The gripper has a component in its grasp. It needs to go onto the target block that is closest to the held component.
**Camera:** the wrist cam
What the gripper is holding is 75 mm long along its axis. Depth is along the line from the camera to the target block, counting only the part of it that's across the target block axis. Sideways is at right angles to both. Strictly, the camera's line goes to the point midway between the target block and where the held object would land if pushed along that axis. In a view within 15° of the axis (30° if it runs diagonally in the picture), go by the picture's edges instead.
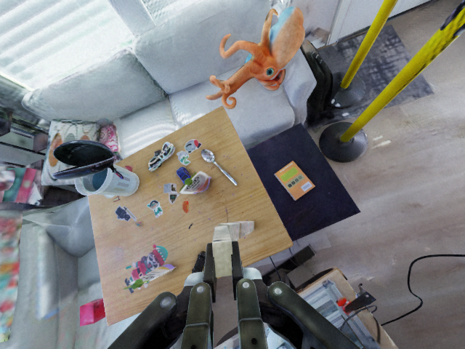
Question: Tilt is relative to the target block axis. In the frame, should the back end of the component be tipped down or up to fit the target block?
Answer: up
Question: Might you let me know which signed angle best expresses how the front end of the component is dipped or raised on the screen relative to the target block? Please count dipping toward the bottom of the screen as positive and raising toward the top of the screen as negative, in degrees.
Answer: -12°
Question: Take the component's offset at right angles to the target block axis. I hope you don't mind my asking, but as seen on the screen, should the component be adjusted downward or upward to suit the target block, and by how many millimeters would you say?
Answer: Upward, 2.0 mm
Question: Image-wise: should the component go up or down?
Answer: Up
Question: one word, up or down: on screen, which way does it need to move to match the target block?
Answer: up
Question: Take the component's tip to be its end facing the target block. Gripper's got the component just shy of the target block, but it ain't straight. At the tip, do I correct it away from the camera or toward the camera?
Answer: Toward
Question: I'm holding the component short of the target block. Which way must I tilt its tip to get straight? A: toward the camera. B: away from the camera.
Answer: A
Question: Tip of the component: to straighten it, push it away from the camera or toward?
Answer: Toward
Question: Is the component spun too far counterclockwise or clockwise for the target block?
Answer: Counterclockwise
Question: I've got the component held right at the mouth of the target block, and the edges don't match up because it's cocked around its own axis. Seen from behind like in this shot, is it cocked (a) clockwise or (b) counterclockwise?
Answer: b
